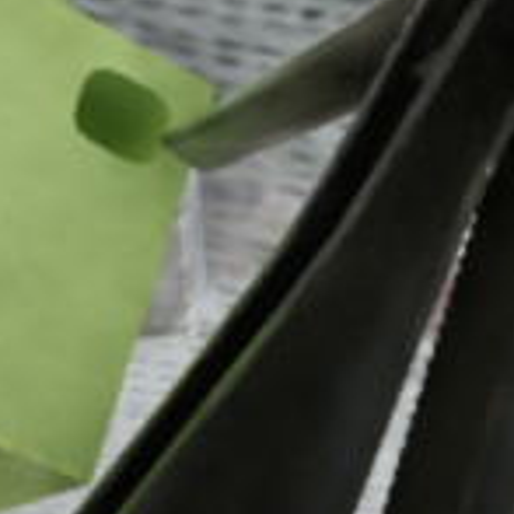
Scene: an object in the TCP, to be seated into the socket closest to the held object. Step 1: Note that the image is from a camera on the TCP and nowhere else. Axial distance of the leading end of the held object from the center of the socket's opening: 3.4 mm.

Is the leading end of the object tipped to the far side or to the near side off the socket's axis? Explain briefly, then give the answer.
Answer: If it were straight, the object would be seen about 35° from end-on
It's seen about 49° from end-on
Its tail end leans 49 - 35 = 14° to the far side, so its leading end points to the near side
Answer: Near side
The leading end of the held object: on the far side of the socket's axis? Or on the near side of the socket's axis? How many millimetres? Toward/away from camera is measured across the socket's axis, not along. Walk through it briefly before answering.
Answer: Leading end at (186, 154), socket at (122, 116)
Gap along the axis ≈ 3.4 mm
Pushed straight in, it lands at (164, 164)
Its miss has a component of 14.5 px to the far side
Scale that way ≈ 10.03 px/mm
Offset = 14.5 / 10.03 = 1.4 mm
Answer: 1.4 mm to the far side
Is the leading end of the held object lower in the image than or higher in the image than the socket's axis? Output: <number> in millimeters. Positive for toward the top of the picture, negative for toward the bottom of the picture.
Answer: -5.3
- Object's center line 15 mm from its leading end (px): (314, 87)
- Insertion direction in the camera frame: [-0.66, 0.33, 0.67]
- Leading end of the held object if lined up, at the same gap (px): (143, 104)
